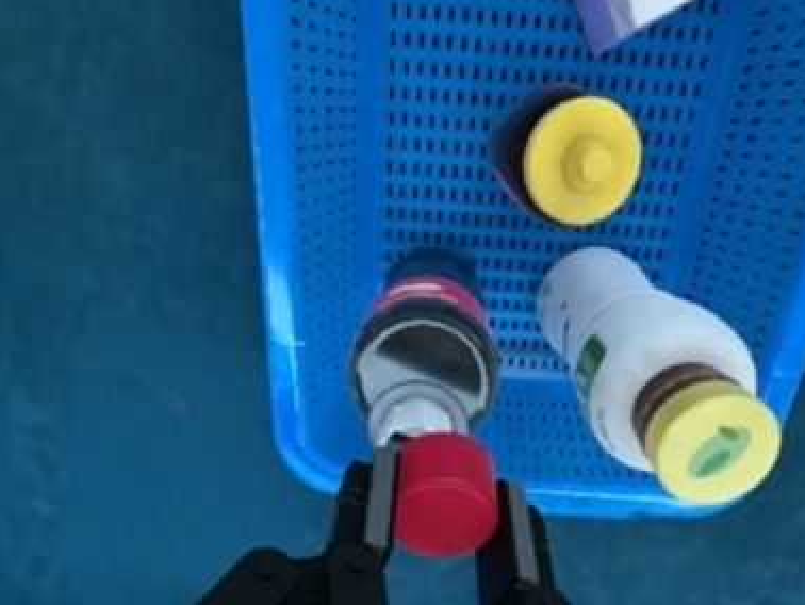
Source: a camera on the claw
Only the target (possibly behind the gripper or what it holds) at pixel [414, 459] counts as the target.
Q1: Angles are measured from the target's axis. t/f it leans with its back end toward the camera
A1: false
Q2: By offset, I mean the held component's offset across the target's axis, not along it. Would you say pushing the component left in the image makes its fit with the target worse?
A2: No
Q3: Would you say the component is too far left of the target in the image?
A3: No
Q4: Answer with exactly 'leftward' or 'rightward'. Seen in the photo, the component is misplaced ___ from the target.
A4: rightward
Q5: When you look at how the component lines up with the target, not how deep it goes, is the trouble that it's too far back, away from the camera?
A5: No
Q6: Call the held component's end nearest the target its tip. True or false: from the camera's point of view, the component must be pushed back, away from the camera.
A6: True
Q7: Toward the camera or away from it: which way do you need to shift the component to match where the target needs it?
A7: Away
